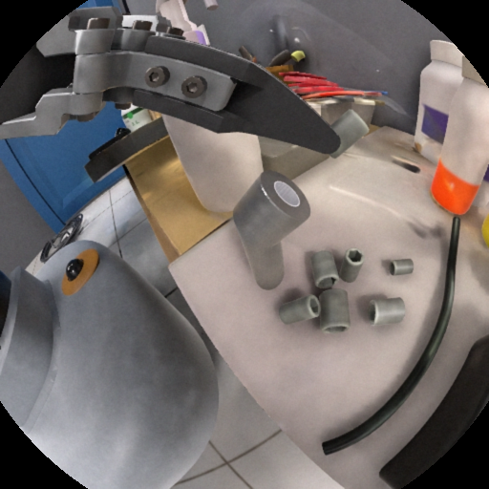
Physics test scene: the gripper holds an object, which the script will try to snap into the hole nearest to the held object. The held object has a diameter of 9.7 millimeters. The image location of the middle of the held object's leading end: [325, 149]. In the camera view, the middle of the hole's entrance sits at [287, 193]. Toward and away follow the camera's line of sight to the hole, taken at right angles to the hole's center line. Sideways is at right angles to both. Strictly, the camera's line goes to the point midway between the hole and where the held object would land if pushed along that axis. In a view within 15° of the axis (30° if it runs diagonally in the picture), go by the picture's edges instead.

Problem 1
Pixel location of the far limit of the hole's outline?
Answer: [291, 188]

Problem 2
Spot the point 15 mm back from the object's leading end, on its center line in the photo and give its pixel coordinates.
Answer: [356, 122]

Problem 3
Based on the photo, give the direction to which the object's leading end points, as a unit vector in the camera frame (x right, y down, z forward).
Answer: [-0.59, 0.46, 0.67]

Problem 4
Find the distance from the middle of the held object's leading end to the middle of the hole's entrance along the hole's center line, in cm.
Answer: 2.4 cm

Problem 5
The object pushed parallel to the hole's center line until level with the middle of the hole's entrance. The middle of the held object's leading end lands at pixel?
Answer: [283, 191]

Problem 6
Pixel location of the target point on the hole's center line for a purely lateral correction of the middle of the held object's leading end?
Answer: [329, 151]

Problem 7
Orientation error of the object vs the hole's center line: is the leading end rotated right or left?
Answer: Left

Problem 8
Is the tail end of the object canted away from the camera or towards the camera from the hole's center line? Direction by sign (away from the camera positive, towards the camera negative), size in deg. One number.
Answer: 3

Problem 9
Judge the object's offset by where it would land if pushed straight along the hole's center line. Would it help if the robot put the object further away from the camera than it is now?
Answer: Yes
